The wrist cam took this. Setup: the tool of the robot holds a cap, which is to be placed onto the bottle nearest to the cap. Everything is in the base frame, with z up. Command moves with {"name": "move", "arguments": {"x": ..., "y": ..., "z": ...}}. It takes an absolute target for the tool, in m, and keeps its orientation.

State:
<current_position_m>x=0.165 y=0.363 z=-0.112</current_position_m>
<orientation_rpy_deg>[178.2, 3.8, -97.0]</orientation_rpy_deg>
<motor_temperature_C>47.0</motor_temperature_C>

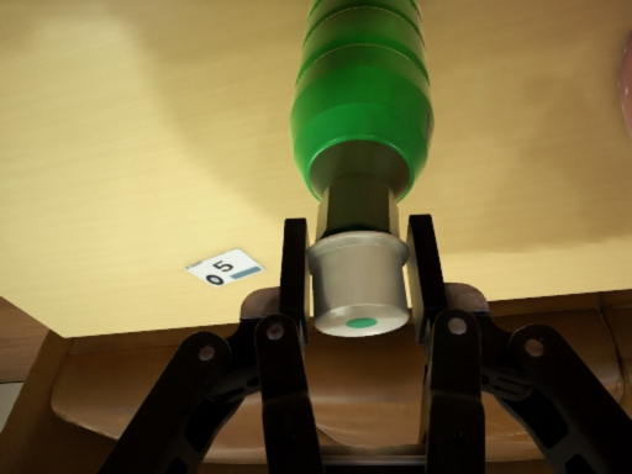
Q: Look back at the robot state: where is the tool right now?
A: x=0.165 y=0.363 z=-0.112
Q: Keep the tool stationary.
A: {"name": "move", "arguments": {"x": 0.165, "y": 0.363, "z": -0.112}}
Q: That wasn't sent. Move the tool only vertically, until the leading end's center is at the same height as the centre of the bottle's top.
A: {"name": "move", "arguments": {"x": 0.165, "y": 0.363, "z": -0.117}}
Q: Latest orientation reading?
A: [178.2, 3.8, -97.0]
